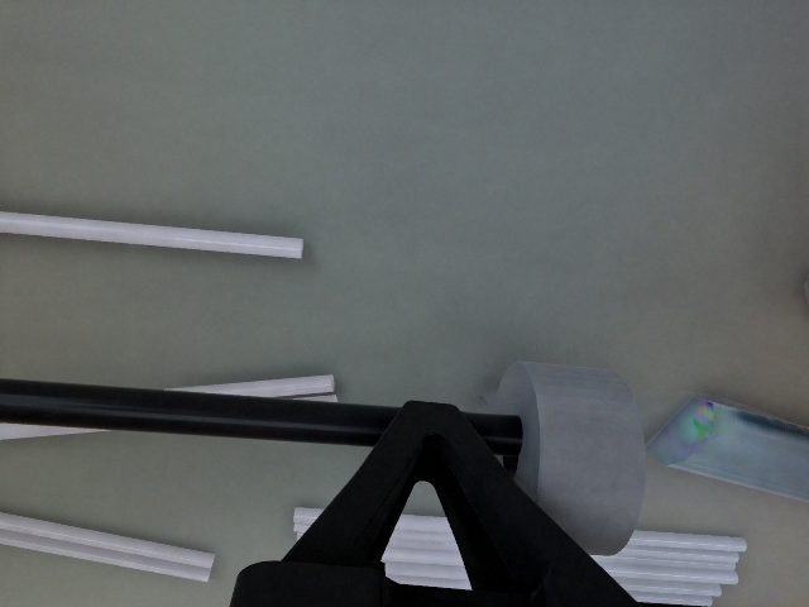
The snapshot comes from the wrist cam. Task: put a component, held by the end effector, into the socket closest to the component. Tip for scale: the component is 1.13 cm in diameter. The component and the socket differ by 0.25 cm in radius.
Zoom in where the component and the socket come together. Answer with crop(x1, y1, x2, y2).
crop(420, 340, 570, 490)
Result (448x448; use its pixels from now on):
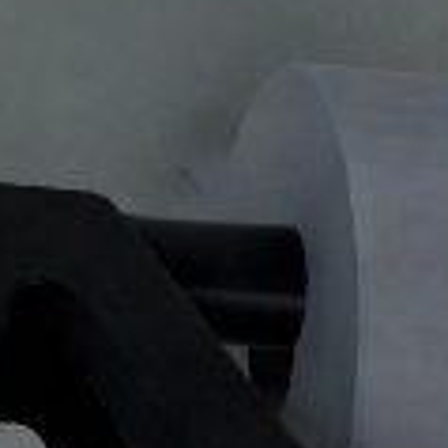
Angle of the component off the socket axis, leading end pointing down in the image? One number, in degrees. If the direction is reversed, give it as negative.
-1
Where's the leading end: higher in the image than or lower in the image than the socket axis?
Higher
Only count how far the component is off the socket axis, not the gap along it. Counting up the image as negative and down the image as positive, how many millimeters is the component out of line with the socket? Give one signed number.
-4.5 mm
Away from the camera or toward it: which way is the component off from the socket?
toward
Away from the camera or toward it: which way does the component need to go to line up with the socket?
away
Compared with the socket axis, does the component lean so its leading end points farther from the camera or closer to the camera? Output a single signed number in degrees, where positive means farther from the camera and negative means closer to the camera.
0
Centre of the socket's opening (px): (270, 334)
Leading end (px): (288, 286)
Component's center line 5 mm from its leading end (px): (236, 282)
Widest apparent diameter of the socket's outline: 175 px
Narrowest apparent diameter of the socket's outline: 48 px
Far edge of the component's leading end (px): (271, 285)
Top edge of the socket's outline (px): (274, 247)
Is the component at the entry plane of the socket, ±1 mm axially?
Yes
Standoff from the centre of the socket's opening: 0.3 mm
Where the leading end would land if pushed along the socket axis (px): (291, 286)
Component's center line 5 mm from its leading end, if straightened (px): (236, 282)
